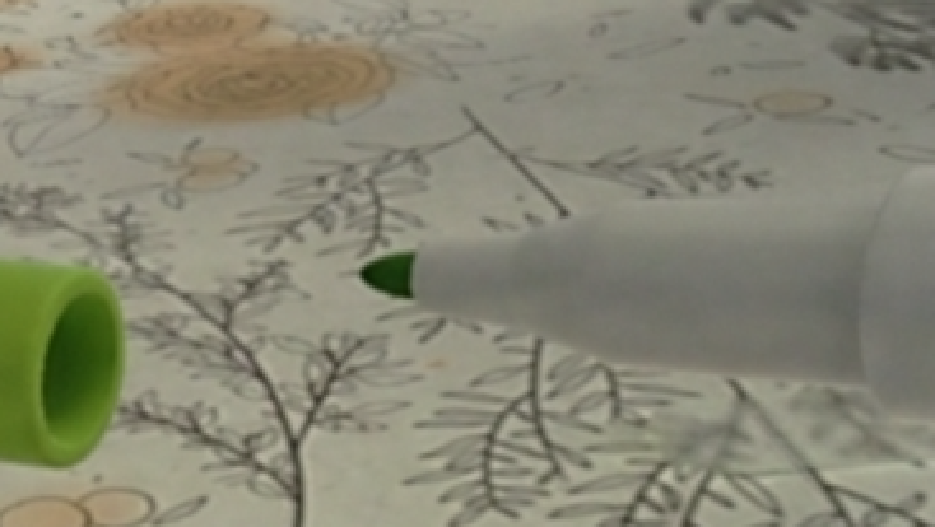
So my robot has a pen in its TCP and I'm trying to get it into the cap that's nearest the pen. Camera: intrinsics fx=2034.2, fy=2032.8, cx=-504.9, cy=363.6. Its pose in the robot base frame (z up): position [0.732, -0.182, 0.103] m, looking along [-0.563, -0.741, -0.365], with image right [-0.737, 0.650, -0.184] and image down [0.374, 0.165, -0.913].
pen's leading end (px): (360, 273)
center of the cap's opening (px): (78, 369)
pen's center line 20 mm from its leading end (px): (812, 290)
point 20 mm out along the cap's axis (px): (468, 419)
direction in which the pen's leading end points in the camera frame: [-0.59, -0.07, 0.80]
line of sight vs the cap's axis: 64°
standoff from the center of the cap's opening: 14.4 mm
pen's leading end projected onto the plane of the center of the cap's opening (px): (87, 250)
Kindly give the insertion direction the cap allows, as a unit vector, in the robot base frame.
[0.13, -0.99, 0.00]
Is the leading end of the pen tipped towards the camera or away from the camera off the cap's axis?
away
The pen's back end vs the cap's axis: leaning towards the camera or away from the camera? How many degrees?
towards, 12°
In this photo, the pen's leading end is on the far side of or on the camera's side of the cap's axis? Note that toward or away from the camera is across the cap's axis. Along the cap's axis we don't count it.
camera's side
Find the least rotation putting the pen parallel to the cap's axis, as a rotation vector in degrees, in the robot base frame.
[-7, -1, 10]
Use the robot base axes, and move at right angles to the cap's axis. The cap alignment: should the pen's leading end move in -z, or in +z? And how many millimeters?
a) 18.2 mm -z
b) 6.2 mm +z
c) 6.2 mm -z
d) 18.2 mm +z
c
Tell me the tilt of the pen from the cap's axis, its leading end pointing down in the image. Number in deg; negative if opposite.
2
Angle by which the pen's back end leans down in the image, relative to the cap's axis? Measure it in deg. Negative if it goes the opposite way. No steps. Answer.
-2
